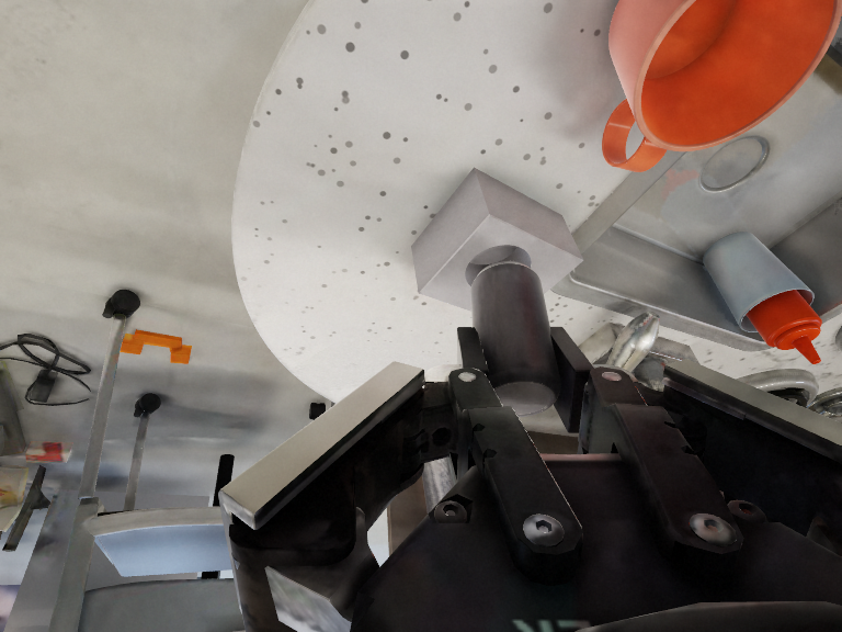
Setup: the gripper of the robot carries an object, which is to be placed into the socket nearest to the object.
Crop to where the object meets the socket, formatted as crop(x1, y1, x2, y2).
crop(330, 110, 660, 440)
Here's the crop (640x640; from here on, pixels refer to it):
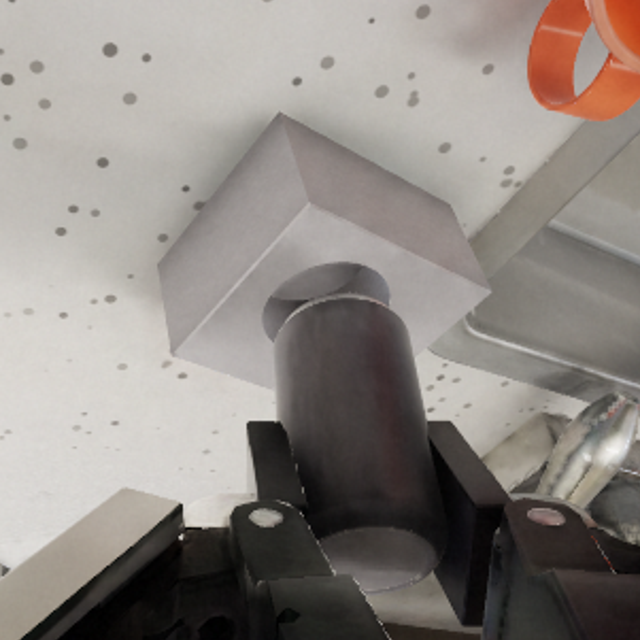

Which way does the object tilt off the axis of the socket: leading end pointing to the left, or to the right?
right

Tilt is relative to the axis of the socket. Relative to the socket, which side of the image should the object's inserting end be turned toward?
Left

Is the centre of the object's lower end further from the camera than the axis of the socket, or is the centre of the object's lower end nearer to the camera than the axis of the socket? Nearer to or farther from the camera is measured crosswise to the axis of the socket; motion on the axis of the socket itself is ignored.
nearer

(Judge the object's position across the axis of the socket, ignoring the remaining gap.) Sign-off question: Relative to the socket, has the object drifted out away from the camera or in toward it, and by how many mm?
In toward the camera, 15.0 mm

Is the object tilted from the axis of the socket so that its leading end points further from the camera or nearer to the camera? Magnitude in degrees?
5.7° further

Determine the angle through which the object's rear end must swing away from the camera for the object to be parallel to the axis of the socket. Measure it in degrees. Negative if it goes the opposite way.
5.7

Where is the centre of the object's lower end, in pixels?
[338, 335]

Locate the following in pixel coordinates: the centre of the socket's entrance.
[325, 310]

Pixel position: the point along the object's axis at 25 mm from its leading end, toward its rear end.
[350, 428]

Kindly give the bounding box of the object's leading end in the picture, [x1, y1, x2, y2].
[279, 290, 400, 375]

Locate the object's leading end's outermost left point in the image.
[280, 348]

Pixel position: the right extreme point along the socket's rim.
[389, 289]

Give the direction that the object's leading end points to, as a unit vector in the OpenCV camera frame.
[0.03, -0.75, 0.66]

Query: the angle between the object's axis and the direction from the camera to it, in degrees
45.0

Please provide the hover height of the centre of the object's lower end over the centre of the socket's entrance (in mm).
20.8

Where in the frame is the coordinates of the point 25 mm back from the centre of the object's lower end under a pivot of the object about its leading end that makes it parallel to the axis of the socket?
[369, 431]

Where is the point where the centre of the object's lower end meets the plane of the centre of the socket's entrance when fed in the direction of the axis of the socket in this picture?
[317, 266]
